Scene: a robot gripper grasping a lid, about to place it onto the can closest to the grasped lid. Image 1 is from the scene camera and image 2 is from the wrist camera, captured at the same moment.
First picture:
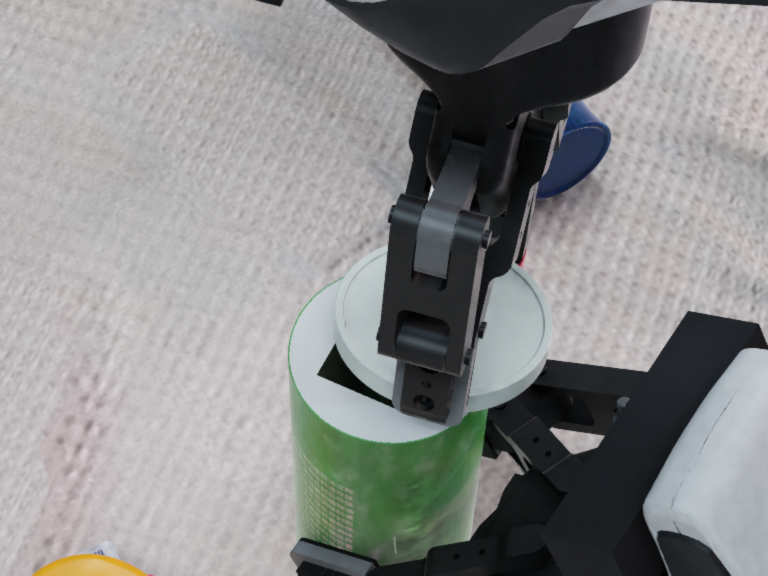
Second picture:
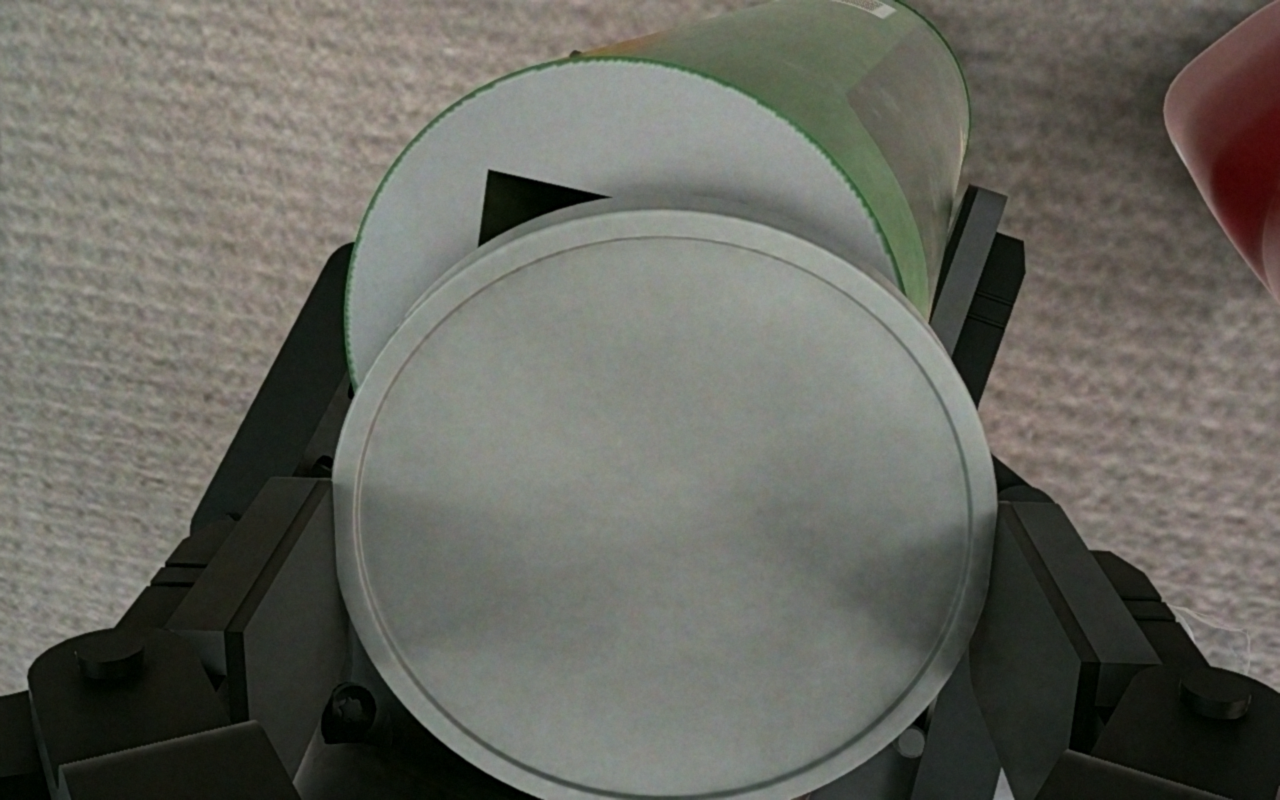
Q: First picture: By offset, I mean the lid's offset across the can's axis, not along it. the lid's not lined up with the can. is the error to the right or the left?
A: to the right

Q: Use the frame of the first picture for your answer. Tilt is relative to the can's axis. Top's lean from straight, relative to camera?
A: 11° away from the camera.

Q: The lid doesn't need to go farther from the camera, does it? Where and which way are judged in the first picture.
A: No, it doesn't.

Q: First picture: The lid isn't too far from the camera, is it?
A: Yes, it is.

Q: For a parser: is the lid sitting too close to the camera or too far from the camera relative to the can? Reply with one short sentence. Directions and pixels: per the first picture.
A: It is too far from the camera.

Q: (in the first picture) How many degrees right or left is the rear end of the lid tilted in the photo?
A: 3° right.

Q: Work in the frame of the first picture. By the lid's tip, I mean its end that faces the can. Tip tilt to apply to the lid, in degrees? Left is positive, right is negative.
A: -3°

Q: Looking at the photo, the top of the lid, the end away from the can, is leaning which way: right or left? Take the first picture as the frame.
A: right
